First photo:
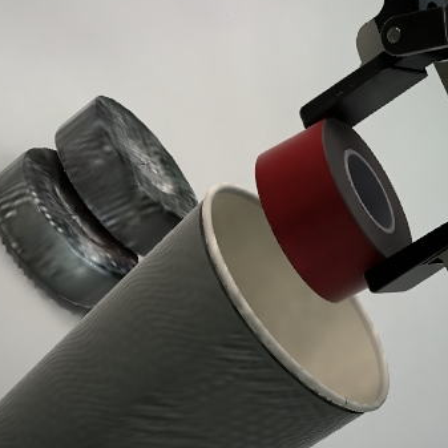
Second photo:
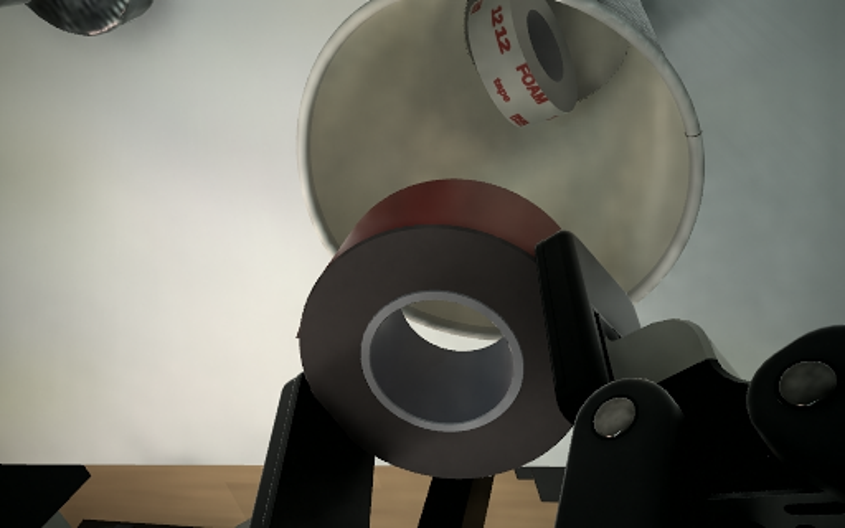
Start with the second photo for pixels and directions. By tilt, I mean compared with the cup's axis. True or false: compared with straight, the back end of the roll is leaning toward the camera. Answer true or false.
true
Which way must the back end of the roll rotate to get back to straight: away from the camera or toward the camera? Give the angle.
Away from the camera, 10°
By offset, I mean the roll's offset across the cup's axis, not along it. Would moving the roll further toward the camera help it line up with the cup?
Yes
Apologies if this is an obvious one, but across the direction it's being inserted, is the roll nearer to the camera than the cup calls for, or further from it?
further
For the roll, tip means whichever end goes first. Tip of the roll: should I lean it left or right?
Right.
